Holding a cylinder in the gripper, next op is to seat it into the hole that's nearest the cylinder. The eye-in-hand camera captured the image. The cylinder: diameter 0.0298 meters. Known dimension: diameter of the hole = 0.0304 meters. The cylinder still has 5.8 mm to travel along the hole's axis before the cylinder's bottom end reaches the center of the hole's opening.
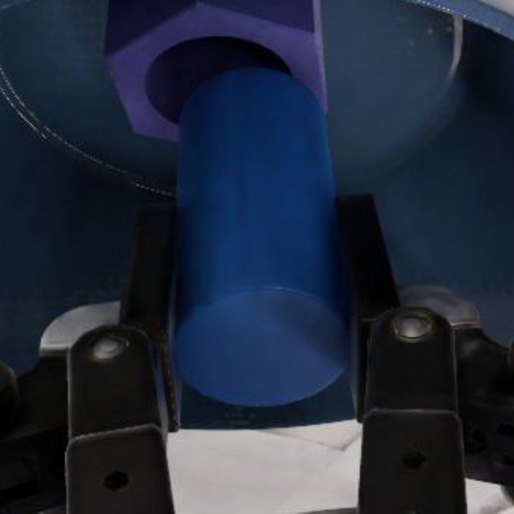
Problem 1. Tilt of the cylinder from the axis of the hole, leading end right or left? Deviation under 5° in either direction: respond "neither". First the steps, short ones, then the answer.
Leading end at [252, 126]
50 mm back along its center line: [261, 306]
If it were straight, that would be at [255, 347]
The difference has a component of 4.8 px right
At about 5.78 px/mm, that's 4.8 / 5.78 = 0.8 mm
Its tail end leans asin(0.8 / 50) = 1° that way, so its leading end points left
Final answer: neither
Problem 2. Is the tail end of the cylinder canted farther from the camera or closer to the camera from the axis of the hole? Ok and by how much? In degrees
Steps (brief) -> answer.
Leading end at [252, 126]
50 mm back along its center line: [261, 306]
If it were straight, that would be at [255, 347]
The difference has a component of 32.8 px closer to the camera
At about 2.7 px/mm, that's 32.8 / 2.7 = 12.1 mm
Its tail end leans asin(12.1 / 50) = 14° that way, so its leading end points farther from the camera
Final answer: 14° closer
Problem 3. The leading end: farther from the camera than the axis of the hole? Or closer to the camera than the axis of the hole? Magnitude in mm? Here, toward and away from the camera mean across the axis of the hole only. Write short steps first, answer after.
Leading end at [252, 126], hole at [219, 87]
Gap along the axis ≈ 5.8 mm
Pushed straight in, it lands at [251, 104]
Its miss has a component of 16.8 px farther from the camera
Scale that way ≈ 3.12 px/mm
Offset = 16.8 / 3.12 = 5.4 mm
Final answer: 5.4 mm farther
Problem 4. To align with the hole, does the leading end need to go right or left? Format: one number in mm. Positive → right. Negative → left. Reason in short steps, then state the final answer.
Leading end at [252, 126], hole at [219, 87]
Gap along the axis ≈ 5.8 mm
Pushed straight in, it lands at [251, 104]
Its miss has a component of 32.4 px right
Scale that way ≈ 4.86 px/mm
Offset = 32.4 / 4.86 = 6.7 mm
Final answer: -6.7
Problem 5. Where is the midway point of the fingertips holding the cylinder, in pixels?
[257, 245]
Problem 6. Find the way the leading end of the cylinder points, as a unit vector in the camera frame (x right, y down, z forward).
[-0.06, -0.64, 0.77]
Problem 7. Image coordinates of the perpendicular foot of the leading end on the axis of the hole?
[219, 109]
